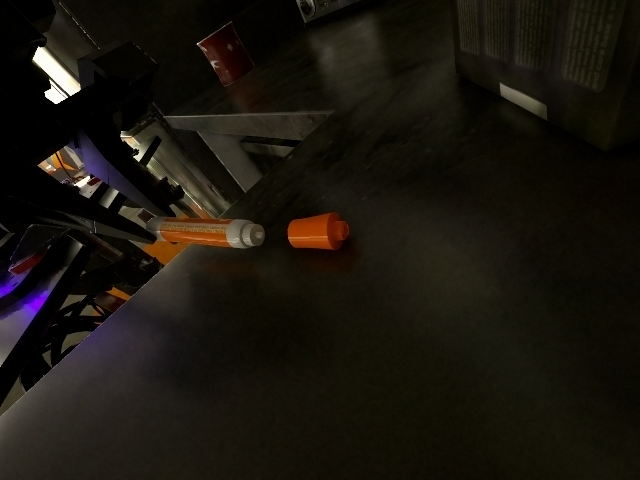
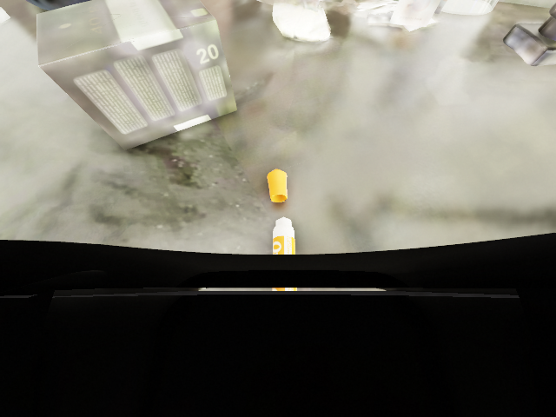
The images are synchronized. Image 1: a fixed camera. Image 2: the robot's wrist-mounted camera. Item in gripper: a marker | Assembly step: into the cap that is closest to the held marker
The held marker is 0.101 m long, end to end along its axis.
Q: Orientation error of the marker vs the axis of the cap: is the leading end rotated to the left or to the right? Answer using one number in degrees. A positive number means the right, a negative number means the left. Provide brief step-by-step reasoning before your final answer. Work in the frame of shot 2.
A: Leading end at (283, 217)
20 mm back along its center line: (283, 240)
If it were straight, that would be at (285, 240)
The difference has a component of 1.7 px to the left
At about 1.29 px/mm, that's 1.7 / 1.29 = 1.3 mm
Its back end leans asin(1.3 / 20) = 4° that way, so its leading end points to the right
Answer: 4

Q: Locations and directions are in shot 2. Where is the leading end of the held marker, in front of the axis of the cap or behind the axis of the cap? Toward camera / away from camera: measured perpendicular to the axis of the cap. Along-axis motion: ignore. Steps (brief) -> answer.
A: Shot 2: leading end at (283, 217), cap at (278, 198)
Shot 1: leading end at (263, 235), cap at (296, 233)
Let g be the gap along the axis, d the offset away from shot 2's camera, and s the offset to the right in shot 2
s ≈ 2.6 mm
In shot 2 it looks 15.8 mm out along the axis: 0.88 g + 0.48 d = 15.8
In shot 1 it looks 18.3 mm out along the axis: 0.82 g - 0.41 d + 0.4 s = 18.3
Solving: g = 19.6 mm, d = -3.0 mm
Answer: in front

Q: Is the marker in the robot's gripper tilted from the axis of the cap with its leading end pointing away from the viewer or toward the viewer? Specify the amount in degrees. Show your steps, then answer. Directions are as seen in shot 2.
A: If it were straight, the marker would be seen about 67° from end-on
It's seen about 62° from end-on
Its back end leans 67 - 62 = 5° toward the viewer, so its leading end points away from the viewer
Answer: away, 5°
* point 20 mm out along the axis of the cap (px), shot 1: (267, 235)
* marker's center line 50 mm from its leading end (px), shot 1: (203, 231)
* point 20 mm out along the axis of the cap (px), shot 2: (280, 219)
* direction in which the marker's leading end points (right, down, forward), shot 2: [0.00, -0.86, 0.50]
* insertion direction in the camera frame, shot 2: [-0.07, -0.90, 0.44]
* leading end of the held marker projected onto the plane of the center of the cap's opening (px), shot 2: (281, 196)
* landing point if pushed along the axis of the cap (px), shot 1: (291, 233)

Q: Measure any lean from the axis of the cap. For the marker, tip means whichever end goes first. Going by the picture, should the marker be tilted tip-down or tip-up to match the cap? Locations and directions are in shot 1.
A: tip-up

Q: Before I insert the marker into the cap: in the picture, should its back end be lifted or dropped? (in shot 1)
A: Dropped

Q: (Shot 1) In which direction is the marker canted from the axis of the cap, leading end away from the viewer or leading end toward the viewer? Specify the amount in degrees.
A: away, 1°

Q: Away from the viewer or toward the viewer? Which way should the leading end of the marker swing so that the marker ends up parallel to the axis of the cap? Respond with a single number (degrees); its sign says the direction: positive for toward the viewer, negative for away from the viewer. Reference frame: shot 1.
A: 1
